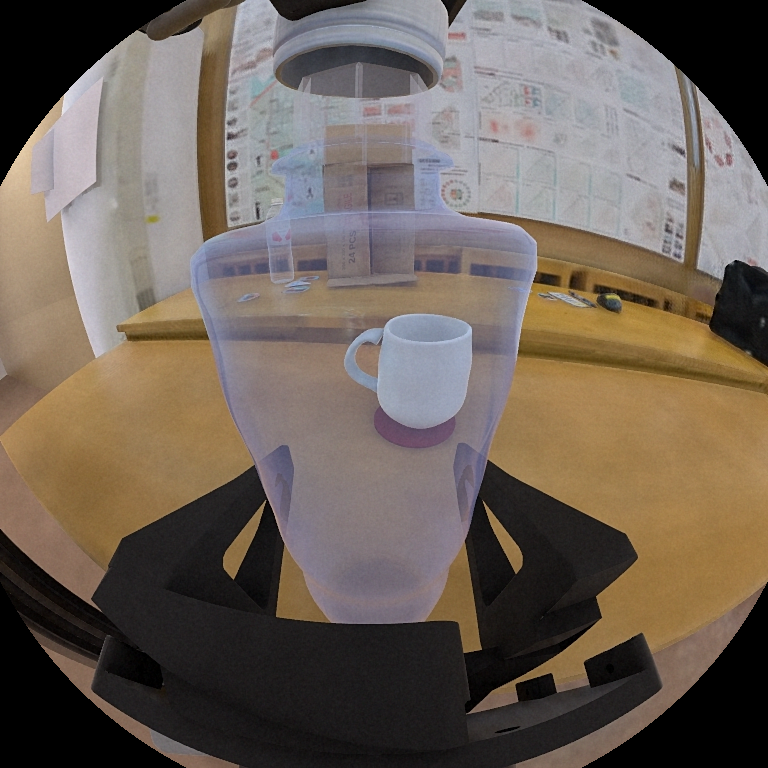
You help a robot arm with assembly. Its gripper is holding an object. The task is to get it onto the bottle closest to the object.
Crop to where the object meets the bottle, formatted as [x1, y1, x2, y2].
[190, 0, 470, 280]
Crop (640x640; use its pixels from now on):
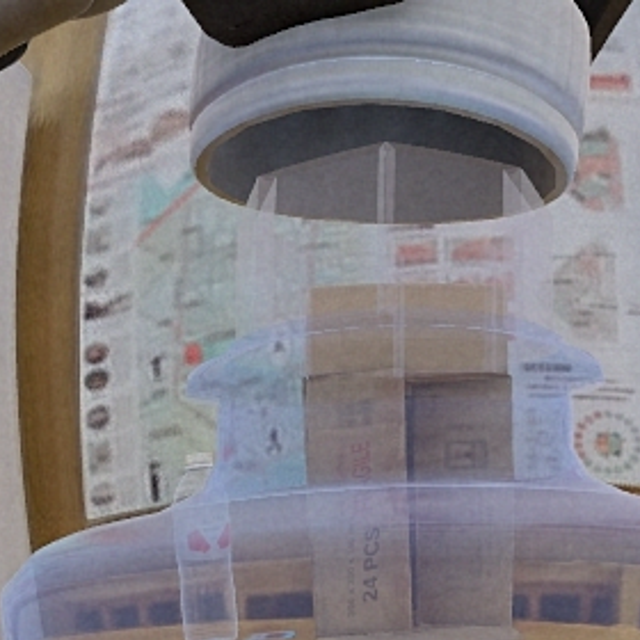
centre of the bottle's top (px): (394, 210)
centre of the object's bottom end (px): (381, 174)
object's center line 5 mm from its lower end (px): (385, 129)
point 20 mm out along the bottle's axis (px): (395, 55)
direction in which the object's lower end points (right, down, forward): [-0.07, 0.81, 0.59]
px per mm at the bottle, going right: 11.5
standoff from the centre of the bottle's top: 2.6 mm
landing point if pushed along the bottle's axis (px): (381, 197)
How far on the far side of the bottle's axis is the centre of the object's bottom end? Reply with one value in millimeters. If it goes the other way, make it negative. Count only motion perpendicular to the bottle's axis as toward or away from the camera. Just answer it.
-3.1
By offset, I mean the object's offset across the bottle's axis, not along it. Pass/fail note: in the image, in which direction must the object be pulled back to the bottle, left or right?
Right
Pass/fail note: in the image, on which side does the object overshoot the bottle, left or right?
Left
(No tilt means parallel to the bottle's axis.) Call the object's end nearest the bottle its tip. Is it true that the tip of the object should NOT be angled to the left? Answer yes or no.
yes
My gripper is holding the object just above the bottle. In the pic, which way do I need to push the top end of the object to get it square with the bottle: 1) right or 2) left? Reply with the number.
2
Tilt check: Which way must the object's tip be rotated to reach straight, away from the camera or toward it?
The tip must be rotated 5° toward the camera.
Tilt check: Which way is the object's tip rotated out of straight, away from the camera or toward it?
The tip is rotated 5° away from the camera.
